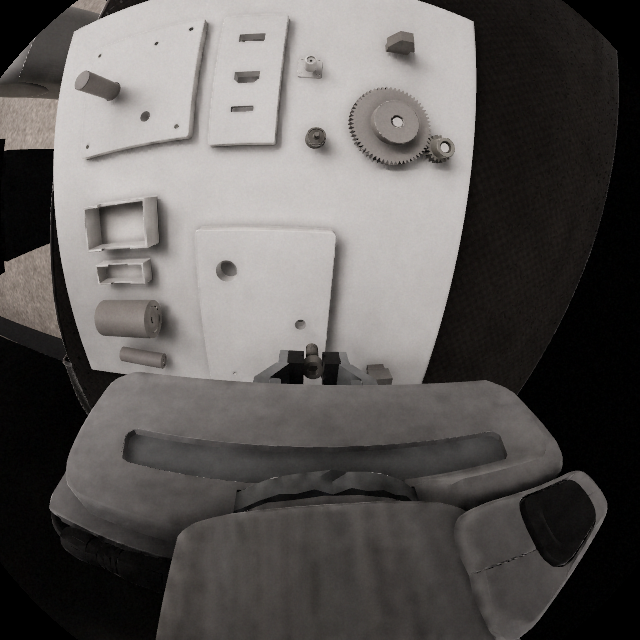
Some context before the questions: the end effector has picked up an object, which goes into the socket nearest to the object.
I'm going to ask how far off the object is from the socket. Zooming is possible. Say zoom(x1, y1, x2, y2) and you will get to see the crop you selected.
zoom(260, 300, 360, 400)
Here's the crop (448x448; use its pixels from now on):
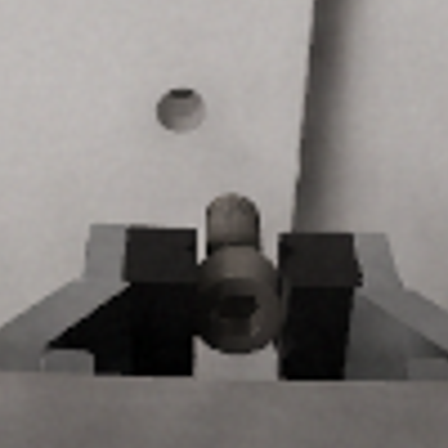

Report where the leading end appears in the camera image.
(232, 215)

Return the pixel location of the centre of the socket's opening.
(181, 111)

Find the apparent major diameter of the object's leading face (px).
54 px

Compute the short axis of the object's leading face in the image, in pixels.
47 px

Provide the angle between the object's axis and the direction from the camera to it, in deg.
28 degrees

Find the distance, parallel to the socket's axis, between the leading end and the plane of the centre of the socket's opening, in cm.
4.0 cm

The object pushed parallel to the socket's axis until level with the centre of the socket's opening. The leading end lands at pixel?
(222, 97)

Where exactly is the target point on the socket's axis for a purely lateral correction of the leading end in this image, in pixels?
(184, 232)

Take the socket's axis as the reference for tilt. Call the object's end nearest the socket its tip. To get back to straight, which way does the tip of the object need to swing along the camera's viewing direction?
Toward the camera

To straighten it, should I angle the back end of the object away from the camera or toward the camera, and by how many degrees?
Away from the camera, 4 degrees

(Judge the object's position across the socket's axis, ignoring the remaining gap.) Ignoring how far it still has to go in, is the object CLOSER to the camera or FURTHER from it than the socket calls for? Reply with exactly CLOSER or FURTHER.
CLOSER

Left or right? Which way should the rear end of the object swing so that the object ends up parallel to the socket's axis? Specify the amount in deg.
Right, 1 degree
